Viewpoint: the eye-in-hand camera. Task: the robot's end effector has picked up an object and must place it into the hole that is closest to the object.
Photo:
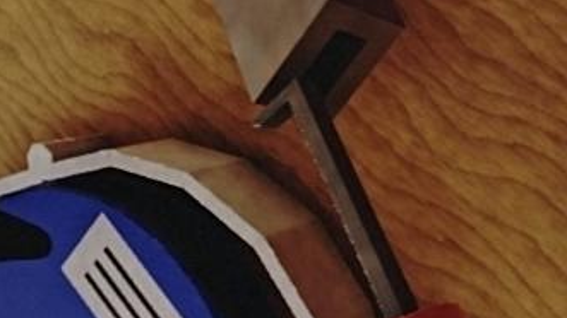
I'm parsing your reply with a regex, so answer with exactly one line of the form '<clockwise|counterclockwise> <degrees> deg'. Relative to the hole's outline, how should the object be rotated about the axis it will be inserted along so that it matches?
counterclockwise 5.7 deg
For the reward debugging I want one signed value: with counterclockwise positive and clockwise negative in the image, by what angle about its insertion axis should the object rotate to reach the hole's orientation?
5.7°
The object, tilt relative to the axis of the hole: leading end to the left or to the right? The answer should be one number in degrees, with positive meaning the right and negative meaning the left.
-1.5
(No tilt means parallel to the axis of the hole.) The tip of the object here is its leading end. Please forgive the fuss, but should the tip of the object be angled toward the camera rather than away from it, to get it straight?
No
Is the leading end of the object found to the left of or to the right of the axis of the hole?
left
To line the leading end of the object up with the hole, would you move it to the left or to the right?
right
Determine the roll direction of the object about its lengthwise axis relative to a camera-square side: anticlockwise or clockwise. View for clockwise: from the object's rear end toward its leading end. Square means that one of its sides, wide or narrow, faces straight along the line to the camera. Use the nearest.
anticlockwise
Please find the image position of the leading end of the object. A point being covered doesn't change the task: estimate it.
(281, 100)
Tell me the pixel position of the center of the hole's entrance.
(329, 66)
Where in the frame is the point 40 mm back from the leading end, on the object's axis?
(364, 288)
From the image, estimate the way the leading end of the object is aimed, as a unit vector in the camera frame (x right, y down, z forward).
[-0.41, -0.85, 0.33]
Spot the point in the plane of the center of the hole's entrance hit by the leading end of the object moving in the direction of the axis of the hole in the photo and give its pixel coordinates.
(273, 80)
